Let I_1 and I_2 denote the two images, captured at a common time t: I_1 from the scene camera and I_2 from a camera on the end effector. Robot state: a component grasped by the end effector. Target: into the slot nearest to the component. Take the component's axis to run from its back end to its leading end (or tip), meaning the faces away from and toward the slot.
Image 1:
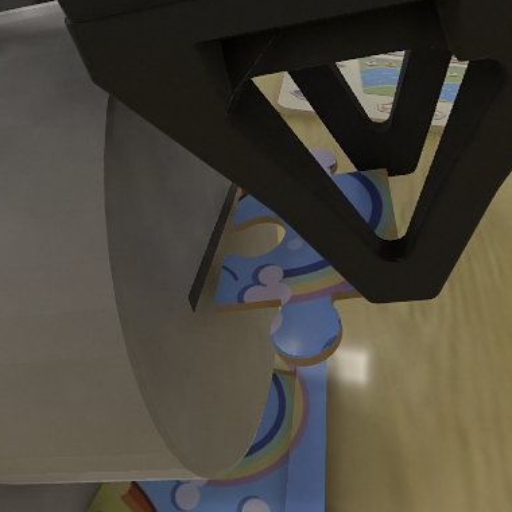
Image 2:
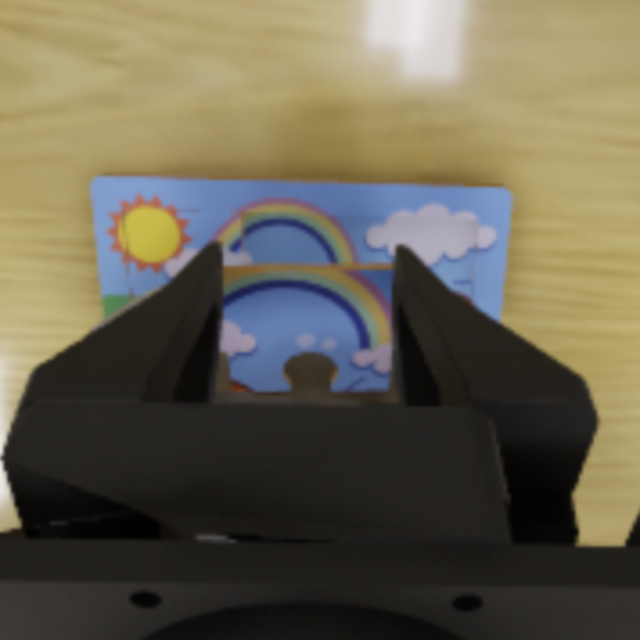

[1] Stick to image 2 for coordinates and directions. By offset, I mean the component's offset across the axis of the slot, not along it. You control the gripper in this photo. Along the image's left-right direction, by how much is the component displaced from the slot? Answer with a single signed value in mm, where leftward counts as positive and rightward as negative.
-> -12.0 mm
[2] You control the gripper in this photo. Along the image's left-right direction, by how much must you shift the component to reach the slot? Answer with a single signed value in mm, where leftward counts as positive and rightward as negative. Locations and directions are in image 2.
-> +12.0 mm
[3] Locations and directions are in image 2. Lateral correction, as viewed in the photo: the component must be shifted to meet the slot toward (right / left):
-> Left
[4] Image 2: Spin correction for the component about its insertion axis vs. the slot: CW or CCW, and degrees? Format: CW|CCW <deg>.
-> CW 6.0
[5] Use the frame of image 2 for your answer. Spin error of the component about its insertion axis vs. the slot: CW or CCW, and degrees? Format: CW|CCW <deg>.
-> CCW 6.0
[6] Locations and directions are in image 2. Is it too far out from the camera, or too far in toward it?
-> Too far out from the camera, 1.9 mm.
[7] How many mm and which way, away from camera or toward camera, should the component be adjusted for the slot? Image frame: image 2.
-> 1.9 mm toward the camera.
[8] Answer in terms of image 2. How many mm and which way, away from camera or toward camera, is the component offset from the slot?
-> 1.9 mm away from the camera.
